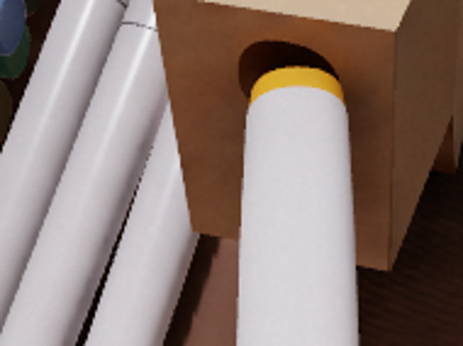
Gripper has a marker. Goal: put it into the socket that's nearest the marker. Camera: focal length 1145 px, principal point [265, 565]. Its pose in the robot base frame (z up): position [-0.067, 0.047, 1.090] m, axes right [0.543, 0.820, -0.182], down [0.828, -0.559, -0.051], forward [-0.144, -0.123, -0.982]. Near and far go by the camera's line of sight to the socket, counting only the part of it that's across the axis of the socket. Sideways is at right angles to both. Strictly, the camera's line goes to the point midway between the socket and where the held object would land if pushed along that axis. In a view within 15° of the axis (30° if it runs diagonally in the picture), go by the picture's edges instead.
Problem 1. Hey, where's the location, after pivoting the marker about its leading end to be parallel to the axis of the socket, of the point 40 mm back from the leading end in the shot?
[204, 288]
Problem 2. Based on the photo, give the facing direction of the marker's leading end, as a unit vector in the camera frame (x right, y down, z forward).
[0.01, -0.87, 0.49]
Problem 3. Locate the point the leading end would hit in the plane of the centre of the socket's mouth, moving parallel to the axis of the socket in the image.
[302, 87]
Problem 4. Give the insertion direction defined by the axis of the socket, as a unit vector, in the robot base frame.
[-0.57, 0.68, -0.46]
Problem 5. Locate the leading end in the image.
[297, 99]
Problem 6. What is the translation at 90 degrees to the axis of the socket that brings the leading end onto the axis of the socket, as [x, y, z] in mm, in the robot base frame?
[-1.7, -1.4, 0.1]
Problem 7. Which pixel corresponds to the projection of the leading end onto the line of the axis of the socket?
[283, 95]
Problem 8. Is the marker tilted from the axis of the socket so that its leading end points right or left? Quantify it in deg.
left, 17°
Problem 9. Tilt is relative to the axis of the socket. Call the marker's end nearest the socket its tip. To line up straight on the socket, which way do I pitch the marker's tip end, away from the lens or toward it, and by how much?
Toward the lens, 8°
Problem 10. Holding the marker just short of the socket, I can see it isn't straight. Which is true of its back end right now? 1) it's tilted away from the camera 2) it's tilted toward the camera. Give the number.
2
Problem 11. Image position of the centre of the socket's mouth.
[289, 84]
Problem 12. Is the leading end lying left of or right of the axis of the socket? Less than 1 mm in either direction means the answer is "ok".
right
